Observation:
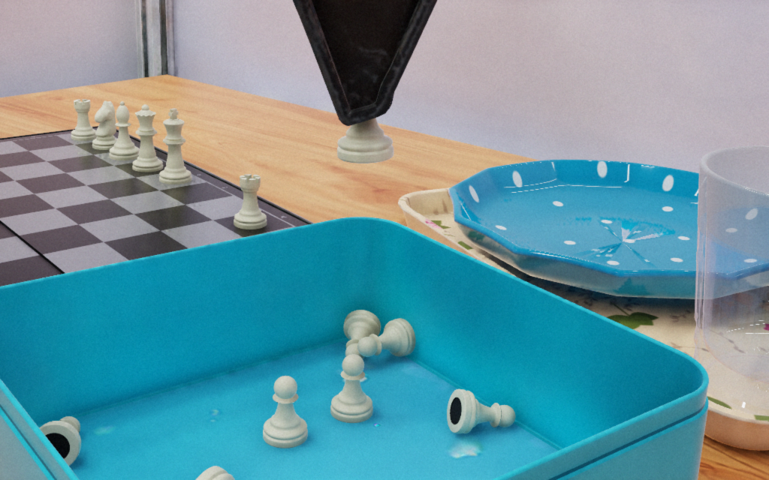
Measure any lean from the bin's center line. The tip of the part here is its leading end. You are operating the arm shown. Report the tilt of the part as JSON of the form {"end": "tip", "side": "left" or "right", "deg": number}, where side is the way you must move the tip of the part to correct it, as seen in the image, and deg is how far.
{"end": "tip", "side": "left", "deg": 3}
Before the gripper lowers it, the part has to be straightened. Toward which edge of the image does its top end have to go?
Right
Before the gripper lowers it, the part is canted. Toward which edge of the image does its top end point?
Left
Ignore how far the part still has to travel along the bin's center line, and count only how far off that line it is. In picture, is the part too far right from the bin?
Yes
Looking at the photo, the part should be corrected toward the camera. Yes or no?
No
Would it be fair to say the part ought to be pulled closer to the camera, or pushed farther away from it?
pushed
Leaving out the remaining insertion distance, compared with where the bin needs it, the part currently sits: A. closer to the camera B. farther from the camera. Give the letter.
A
